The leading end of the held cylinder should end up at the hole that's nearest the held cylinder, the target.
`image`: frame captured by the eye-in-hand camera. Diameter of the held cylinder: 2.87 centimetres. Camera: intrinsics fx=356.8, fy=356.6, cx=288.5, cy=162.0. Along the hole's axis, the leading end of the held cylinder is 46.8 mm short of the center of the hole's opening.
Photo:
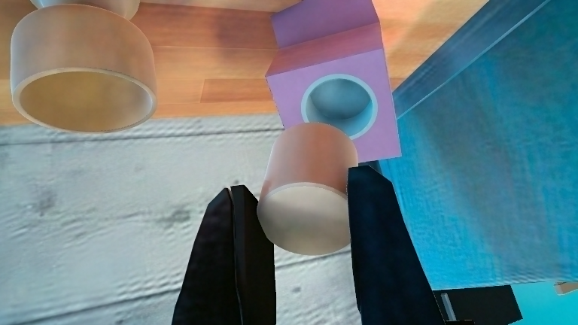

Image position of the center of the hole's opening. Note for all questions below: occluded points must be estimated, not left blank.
(338, 109)

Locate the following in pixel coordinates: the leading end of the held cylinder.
(313, 159)

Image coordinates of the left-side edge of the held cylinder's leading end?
(271, 154)

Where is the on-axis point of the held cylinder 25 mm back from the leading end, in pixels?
(308, 213)

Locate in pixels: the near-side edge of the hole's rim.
(343, 78)

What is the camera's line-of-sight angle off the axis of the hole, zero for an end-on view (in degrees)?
29°

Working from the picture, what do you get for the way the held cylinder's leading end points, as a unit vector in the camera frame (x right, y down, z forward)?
[0.11, -0.61, 0.79]

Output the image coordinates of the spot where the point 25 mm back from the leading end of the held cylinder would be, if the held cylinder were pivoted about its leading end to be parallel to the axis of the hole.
(304, 212)

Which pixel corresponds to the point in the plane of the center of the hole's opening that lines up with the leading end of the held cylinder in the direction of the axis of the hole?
(325, 95)

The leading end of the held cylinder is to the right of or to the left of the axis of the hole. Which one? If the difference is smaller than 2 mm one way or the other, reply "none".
left

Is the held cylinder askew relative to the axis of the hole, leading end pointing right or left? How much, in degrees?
left, 3°

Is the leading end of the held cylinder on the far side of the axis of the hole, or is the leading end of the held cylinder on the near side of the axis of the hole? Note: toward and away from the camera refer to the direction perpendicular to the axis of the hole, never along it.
near side

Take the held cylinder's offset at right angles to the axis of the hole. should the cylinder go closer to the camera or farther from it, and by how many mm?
farther from the camera, 6 mm
